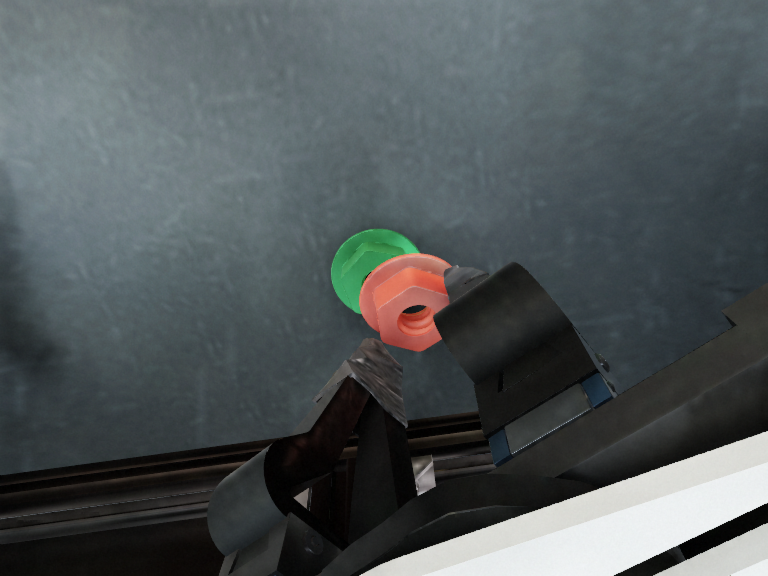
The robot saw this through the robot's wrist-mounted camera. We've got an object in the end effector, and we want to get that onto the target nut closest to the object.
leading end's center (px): (411, 296)
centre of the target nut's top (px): (379, 286)
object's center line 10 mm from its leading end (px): (415, 315)
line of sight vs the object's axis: 38°
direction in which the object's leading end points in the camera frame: [-0.10, -0.58, 0.81]
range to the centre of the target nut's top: 18.5 cm
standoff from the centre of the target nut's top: 11 mm
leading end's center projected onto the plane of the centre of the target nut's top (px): (408, 284)
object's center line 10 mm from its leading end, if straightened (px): (414, 309)
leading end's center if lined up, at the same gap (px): (380, 298)
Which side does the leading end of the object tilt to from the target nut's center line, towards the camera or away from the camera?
towards
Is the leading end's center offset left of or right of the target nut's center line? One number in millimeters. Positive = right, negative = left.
10
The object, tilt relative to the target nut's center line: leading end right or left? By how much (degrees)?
1° left
